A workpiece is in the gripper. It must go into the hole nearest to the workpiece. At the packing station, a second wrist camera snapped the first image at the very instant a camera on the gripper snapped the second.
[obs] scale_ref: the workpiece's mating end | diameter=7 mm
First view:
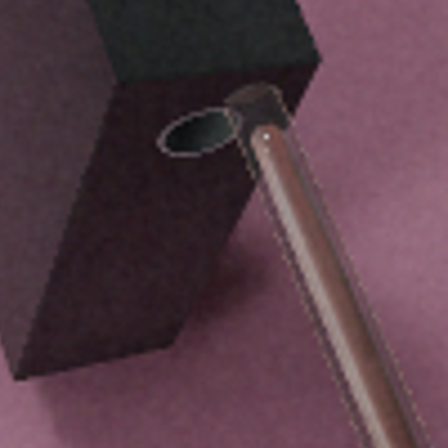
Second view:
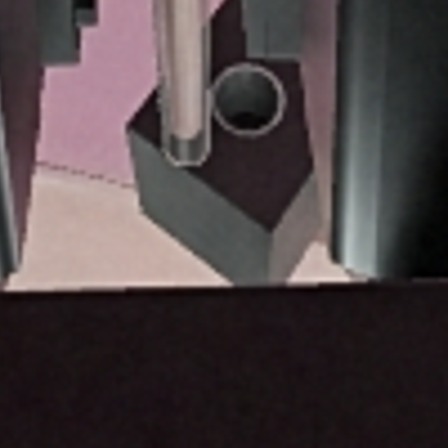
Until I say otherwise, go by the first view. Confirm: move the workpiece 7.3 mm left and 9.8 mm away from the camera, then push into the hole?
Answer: Not yet. Swing the workpiece's back end 7 degrees towards the camera, pivoting on its leading end. Then make that move, and slide it straight in.
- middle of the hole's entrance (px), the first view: (201, 132)
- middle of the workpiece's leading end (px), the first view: (249, 93)
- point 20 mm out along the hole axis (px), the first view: (253, 265)
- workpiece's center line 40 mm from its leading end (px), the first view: (371, 385)
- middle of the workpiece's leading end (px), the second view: (187, 147)
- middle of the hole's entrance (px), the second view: (247, 99)
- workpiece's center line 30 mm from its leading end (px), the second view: (181, 25)
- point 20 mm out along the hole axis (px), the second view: (247, 36)
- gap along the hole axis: 2.3 mm
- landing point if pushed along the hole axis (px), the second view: (187, 153)
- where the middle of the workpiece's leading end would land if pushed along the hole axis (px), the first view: (243, 78)
